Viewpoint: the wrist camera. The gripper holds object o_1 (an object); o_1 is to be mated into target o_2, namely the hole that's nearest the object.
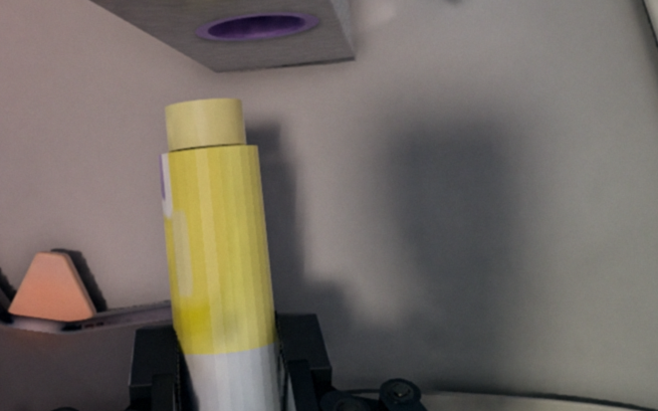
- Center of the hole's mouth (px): (257, 27)
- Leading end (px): (203, 104)
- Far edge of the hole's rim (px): (256, 37)
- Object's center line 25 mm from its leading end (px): (214, 223)
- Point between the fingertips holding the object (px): (226, 338)
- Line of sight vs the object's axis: 83 deg
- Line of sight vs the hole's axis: 78 deg
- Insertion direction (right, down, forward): [-0.09, -0.99, 0.10]
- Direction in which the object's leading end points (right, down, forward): [-0.10, -0.99, 0.10]
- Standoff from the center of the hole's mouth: 16 mm
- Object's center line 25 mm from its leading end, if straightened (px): (213, 223)
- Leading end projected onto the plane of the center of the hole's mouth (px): (196, 28)
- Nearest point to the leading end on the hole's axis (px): (263, 101)
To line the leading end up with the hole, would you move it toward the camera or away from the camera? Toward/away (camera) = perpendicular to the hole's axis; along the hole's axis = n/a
Away
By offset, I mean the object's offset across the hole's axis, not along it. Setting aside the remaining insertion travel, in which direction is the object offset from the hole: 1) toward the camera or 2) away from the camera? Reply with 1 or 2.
1
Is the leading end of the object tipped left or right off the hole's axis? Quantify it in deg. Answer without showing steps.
Left, 1 deg
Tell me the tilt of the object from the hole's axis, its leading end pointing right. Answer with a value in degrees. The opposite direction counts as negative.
-1
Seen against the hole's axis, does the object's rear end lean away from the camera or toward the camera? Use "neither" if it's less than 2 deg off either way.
neither
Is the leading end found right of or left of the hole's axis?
Left
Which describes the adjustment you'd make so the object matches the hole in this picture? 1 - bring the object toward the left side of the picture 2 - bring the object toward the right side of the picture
2
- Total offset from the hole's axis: 13 mm
